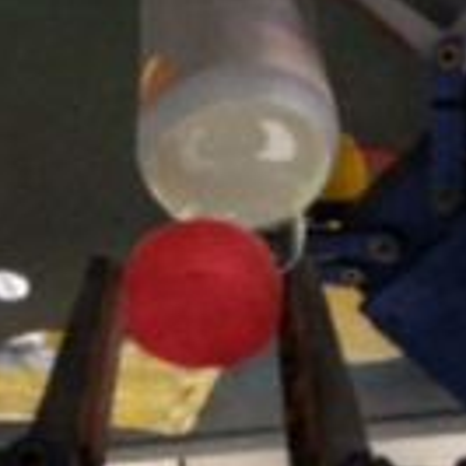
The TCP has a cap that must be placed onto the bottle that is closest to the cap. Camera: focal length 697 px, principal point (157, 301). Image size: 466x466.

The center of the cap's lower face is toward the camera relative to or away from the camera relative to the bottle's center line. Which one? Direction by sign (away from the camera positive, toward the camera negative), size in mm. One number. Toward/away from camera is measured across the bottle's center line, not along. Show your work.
Leading end at (201, 271), bottle at (246, 249)
Gap along the axis ≈ 10.2 mm
Pushed straight on, it lands at (200, 240)
Its miss has a component of 12.0 px toward the camera
Scale that way ≈ 2.42 px/mm
Offset = 12.0 / 2.42 = 5.0 mm
So: -5.0
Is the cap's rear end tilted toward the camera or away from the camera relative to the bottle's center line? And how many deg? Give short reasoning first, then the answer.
If it were straight, the cap would be seen about 52° from end-on
It's seen about 45° from end-on
Its rear end leans 52 - 45 = 7° toward the camera, so its leading end points away from the camera
So: toward, 7 degrees
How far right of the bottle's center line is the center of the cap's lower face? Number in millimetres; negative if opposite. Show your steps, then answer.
Leading end at (201, 271), bottle at (246, 249)
Gap along the axis ≈ 10.2 mm
Pushed straight on, it lands at (200, 240)
Its miss has a component of 44.7 px left
Scale that way ≈ 3.81 px/mm
Offset = 44.7 / 3.81 = 11.7 mm
So: -11.7
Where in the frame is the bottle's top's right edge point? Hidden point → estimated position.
(303, 245)
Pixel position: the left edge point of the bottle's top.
(189, 253)
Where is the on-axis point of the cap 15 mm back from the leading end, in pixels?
(200, 315)
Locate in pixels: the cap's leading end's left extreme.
(129, 274)
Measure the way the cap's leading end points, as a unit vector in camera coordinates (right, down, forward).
[0.06, -0.73, 0.68]
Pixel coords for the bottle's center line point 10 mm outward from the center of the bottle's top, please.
(248, 279)
